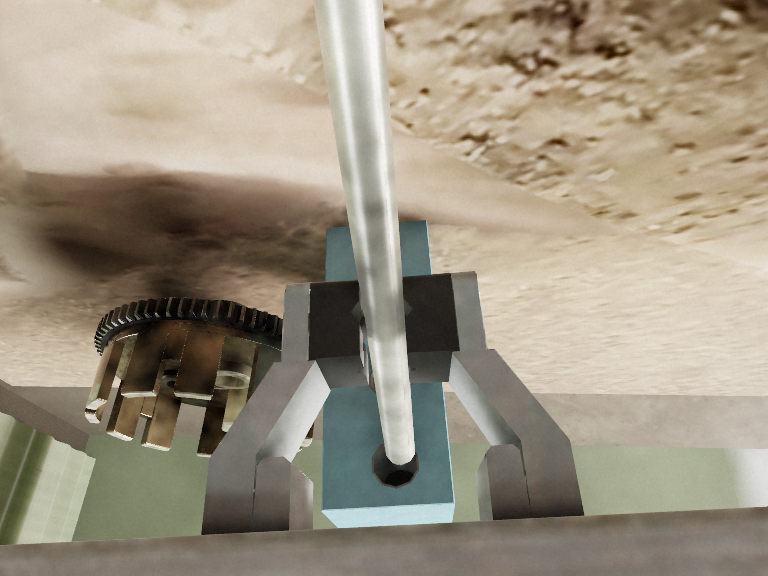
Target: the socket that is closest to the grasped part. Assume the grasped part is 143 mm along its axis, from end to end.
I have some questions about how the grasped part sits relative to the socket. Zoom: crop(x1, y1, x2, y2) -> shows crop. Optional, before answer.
crop(360, 400, 480, 520)
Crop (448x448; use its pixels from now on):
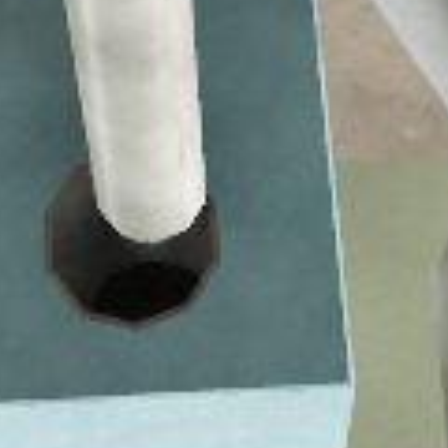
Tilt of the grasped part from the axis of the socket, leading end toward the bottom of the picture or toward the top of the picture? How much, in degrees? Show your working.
Leading end at (150, 188)
20 mm back along its center line: (137, 67)
If it were straight, that would be at (136, 114)
The difference has a component of 47.7 px toward the top of the picture
At about 13.54 px/mm, that's 47.7 / 13.54 = 3.5 mm
Its tail end leans asin(3.5 / 20) = 10° that way, so its leading end points toward the bottom of the picture
Final answer: down, 10°
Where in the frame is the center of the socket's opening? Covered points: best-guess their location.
(131, 237)
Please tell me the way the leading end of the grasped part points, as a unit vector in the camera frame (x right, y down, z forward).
[0.07, 0.66, 0.75]
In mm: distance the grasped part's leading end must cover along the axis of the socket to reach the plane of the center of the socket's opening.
Unclear when looking along the axis: probably 7 to 27 mm. A look from the side would settle it.
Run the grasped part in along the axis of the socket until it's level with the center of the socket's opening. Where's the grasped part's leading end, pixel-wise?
(160, 237)
